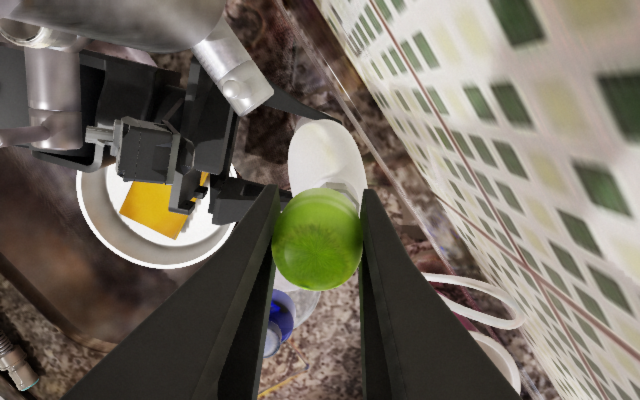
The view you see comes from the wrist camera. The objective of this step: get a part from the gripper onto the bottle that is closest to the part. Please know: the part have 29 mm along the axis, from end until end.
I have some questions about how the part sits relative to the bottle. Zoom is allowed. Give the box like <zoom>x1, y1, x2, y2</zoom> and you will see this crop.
<zoom>230, 110, 410, 290</zoom>
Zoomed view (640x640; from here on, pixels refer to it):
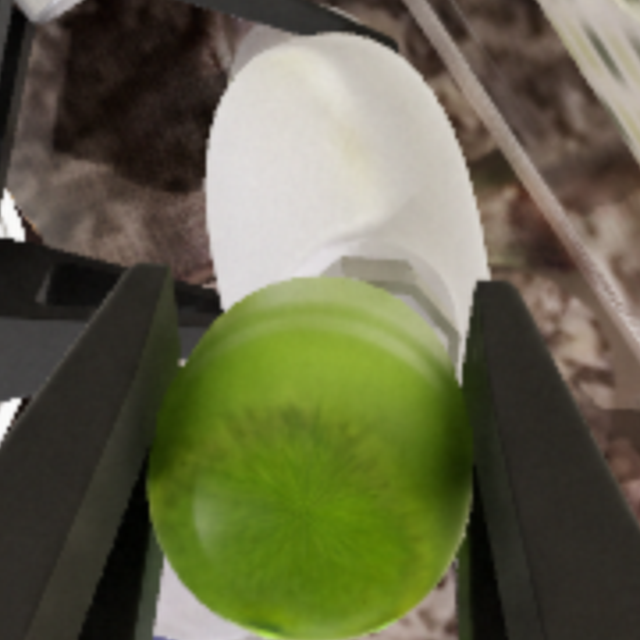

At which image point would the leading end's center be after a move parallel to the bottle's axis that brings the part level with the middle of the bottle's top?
x=317, y=329

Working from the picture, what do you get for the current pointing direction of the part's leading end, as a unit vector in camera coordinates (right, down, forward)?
[0.04, -0.18, 0.98]

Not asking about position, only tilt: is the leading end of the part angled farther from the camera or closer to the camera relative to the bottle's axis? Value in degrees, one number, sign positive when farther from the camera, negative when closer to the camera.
+4.7

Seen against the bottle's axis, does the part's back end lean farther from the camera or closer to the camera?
Closer

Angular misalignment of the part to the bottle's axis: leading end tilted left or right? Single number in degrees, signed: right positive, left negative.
+2.5

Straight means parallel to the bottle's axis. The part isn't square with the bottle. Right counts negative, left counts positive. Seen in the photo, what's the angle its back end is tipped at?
2.5°

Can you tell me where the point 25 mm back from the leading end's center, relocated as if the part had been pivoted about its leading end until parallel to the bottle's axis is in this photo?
x=325, y=521

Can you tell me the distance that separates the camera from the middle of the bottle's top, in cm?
15.6 cm

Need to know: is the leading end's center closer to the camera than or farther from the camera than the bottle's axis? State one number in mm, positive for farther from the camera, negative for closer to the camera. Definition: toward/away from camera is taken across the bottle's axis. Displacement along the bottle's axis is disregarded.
-5

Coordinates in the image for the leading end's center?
x=320, y=414

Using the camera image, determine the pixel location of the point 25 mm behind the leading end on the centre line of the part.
x=307, y=497

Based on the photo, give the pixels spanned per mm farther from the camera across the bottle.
8.3
